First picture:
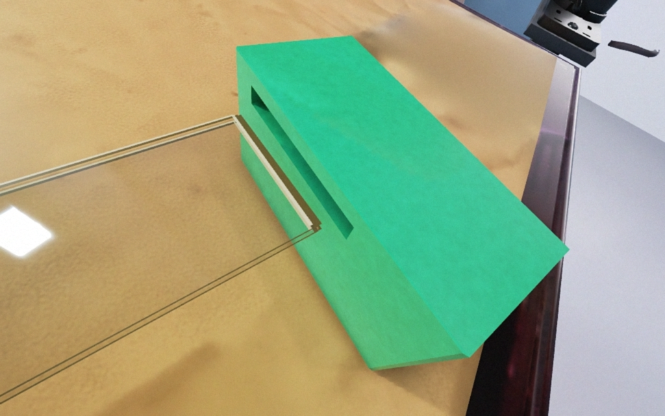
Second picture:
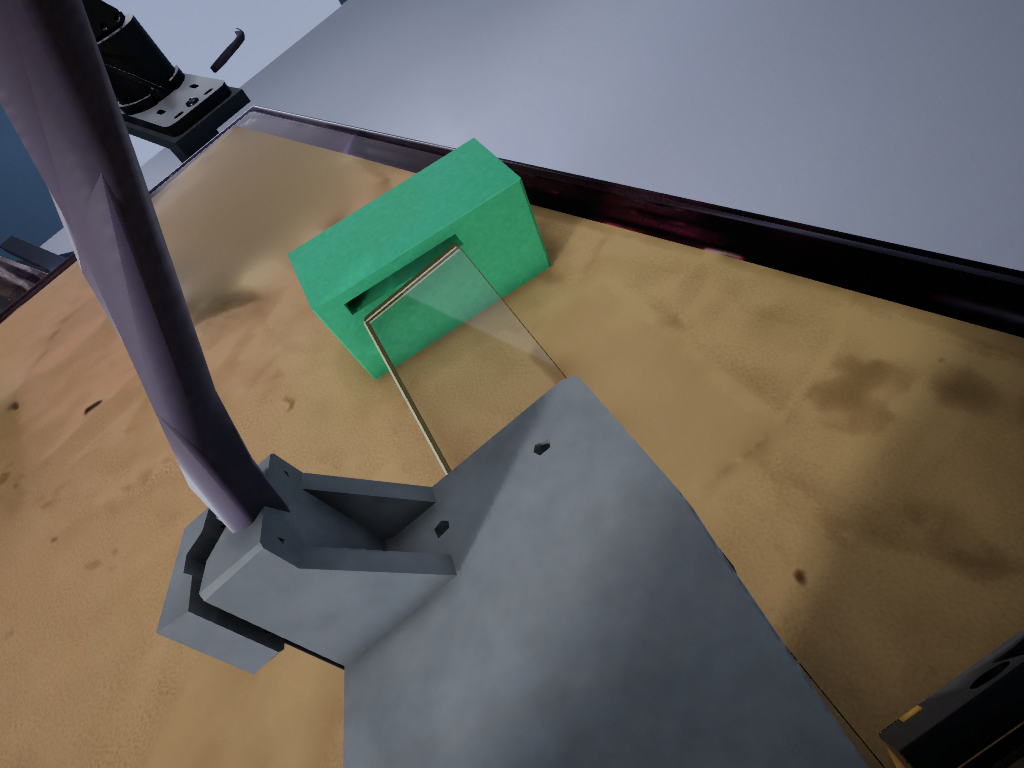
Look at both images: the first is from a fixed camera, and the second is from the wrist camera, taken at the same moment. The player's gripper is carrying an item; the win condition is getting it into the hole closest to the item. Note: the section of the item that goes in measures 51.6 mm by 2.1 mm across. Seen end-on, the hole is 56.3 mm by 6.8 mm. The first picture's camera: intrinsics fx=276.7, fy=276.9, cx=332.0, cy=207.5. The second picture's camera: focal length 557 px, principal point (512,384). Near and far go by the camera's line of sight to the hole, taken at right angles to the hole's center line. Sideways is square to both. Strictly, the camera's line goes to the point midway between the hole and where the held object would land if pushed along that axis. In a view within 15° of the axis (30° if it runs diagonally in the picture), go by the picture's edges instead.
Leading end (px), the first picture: (276,161)
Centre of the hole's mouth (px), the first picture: (294,155)
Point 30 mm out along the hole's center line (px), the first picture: (185,190)
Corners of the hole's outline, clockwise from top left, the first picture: (251,85), (353,227), (346,239), (251,103)
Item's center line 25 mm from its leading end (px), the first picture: (184,197)
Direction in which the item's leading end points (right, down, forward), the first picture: [0.83, -0.42, 0.38]
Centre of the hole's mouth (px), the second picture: (404,273)
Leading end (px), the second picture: (409,281)
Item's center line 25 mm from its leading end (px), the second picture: (434,318)
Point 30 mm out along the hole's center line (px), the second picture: (431,313)
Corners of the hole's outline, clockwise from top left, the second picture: (343,304), (457,232), (463,244), (352,315)
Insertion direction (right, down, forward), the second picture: [-0.46, -0.63, 0.62]
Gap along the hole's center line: 6 mm
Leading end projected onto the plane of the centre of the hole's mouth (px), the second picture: (404,274)
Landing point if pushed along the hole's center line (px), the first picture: (294,156)
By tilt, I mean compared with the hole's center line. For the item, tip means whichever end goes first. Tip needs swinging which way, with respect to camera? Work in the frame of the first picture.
Away from the camera.
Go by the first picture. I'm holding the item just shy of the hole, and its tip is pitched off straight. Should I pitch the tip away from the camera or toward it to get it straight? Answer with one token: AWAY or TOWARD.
AWAY
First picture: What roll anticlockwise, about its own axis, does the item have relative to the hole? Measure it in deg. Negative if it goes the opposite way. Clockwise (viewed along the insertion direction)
11
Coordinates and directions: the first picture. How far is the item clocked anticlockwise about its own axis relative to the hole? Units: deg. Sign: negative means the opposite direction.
11
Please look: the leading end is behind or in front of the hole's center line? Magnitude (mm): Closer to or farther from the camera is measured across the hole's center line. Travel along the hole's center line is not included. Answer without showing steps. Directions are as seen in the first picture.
0 mm
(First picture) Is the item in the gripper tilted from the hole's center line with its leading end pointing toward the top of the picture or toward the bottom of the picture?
Up
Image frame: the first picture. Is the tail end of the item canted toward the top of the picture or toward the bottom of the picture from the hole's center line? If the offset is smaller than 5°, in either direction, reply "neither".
neither
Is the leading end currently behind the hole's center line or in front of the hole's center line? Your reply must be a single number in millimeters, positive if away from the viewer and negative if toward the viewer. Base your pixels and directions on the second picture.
0
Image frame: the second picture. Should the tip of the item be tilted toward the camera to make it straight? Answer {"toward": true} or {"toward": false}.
{"toward": false}
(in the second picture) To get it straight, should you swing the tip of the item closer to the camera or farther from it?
farther
